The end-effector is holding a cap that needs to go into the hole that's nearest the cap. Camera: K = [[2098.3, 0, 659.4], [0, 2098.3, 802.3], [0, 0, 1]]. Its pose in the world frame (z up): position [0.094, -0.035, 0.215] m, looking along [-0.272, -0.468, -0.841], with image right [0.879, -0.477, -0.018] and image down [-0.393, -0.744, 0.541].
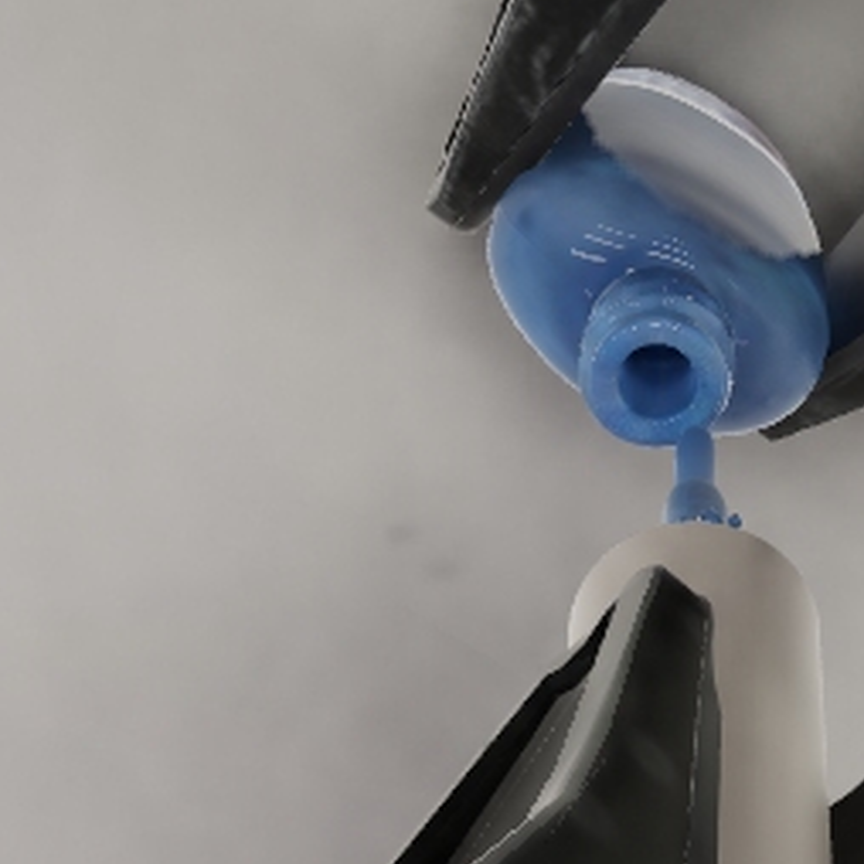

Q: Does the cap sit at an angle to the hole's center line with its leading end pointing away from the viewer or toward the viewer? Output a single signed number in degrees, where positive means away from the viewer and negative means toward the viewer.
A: 0.1

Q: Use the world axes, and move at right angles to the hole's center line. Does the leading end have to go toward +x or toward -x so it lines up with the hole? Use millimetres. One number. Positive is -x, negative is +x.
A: 1

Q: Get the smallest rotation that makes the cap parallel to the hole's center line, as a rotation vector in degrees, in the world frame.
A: [0, 0, 0]

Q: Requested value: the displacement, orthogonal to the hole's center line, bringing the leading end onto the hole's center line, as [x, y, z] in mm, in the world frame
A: [-1.1, 4.6, 0.0]

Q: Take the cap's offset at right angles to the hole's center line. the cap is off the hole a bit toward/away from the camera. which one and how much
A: away, 3 mm

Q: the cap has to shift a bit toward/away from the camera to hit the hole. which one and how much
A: toward, 3 mm

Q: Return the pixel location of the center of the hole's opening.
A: (656, 383)

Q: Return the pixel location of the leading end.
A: (695, 433)

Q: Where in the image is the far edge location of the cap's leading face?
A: (695, 449)

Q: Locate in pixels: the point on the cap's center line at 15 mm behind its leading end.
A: (695, 511)

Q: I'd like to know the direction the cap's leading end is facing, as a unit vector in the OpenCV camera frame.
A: [0.02, -0.54, 0.84]

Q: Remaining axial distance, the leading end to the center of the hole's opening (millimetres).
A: 2 mm

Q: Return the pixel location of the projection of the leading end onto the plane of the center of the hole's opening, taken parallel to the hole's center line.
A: (696, 424)
